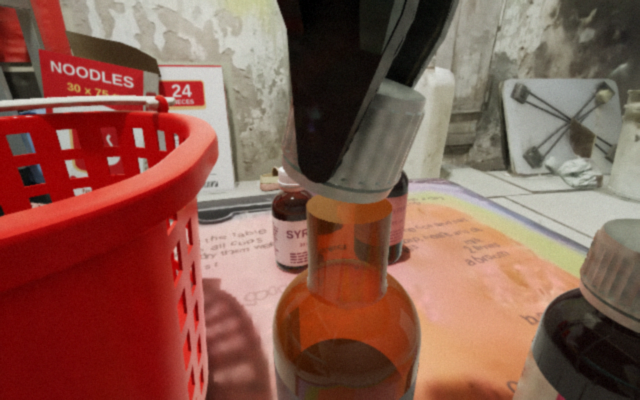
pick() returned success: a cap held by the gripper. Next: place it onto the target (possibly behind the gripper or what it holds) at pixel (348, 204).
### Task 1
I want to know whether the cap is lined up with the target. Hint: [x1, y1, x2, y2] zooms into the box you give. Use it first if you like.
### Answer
[260, 110, 430, 280]
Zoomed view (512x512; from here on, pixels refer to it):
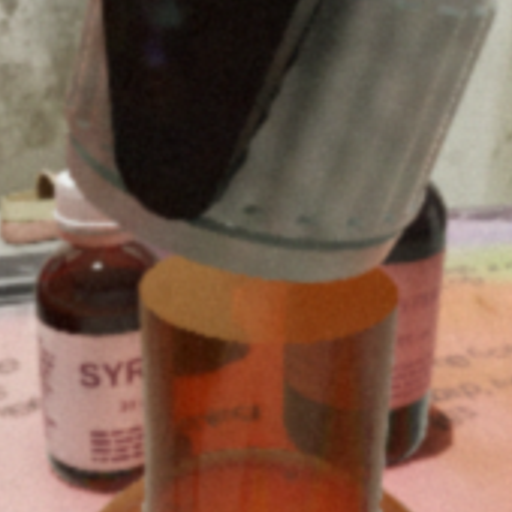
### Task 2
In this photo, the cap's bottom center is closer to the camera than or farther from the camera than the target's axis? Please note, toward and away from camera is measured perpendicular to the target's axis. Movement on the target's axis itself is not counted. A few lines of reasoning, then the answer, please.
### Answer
Bottom at [230, 192], target at [267, 285]
Gap along the axis ≈ 8.6 mm
Pushed straight on, it lands at [229, 277]
Its miss has a component of 7.2 px farther from the camera
Scale that way ≈ 4.14 px/mm
Offset = 7.2 / 4.14 = 1.7 mm
Answer: farther
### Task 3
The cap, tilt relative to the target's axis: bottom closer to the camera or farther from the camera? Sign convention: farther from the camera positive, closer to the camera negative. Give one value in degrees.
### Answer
+7
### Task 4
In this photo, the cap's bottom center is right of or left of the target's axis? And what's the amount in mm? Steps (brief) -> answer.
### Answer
Bottom at [230, 192], target at [267, 285]
Gap along the axis ≈ 8.6 mm
Pushed straight on, it lands at [229, 277]
Its miss has a component of 38.6 px left
Scale that way ≈ 10.6 px/mm
Offset = 38.6 / 10.6 = 3.6 mm
Answer: left, 3.6 mm
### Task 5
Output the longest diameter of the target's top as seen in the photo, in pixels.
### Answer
262 px
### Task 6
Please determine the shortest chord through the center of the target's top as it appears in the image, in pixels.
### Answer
104 px
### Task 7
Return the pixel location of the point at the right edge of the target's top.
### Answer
[399, 288]
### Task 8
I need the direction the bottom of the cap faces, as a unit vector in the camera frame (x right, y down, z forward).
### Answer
[-0.24, 0.84, 0.49]
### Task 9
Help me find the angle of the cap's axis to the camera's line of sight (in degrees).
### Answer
66°
